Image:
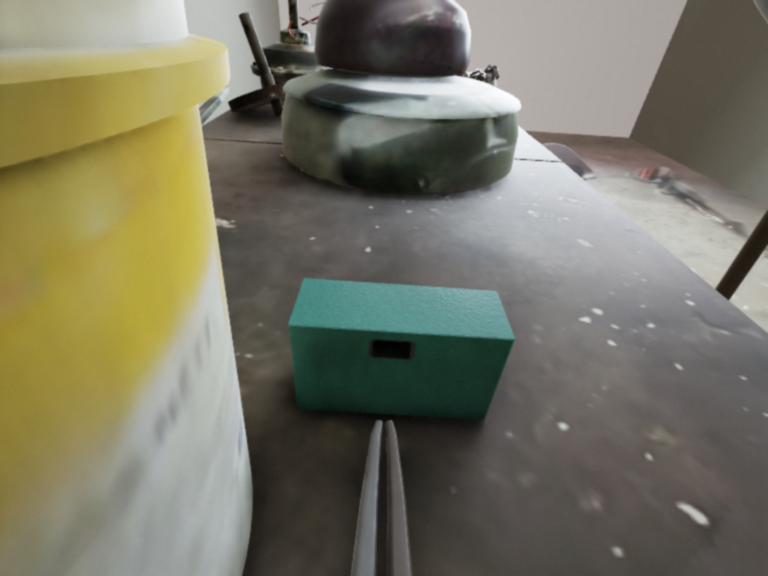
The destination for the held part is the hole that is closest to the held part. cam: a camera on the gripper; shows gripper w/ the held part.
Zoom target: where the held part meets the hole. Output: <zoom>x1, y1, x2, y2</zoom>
<zoom>220, 296, 500, 576</zoom>
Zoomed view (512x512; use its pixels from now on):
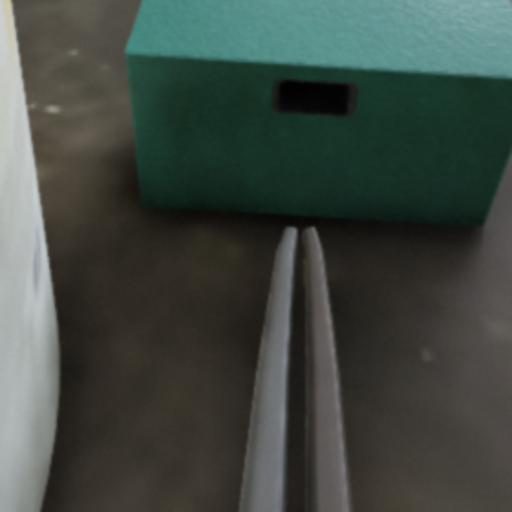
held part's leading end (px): [300, 230]
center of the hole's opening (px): [314, 98]
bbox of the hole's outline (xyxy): [276, 80, 354, 115]
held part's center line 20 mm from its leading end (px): [299, 342]
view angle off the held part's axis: 57°
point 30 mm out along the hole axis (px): [314, 226]
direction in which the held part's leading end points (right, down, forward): [0.01, -0.60, 0.80]
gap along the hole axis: 25.2 mm
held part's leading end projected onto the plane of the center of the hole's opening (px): [302, 125]
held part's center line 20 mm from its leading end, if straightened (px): [297, 341]
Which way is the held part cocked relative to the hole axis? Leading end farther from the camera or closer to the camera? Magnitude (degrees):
1° closer
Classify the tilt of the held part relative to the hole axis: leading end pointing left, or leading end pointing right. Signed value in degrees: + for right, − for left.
-1
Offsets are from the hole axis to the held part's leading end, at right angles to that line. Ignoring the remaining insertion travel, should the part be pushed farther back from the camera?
No.
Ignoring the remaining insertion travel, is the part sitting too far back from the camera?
Yes.
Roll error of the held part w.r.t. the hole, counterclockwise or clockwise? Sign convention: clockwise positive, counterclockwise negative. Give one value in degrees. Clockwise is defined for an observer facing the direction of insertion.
-3
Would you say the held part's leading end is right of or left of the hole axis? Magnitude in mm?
2.4 mm left
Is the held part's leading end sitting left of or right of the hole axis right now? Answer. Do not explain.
left
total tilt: 1°
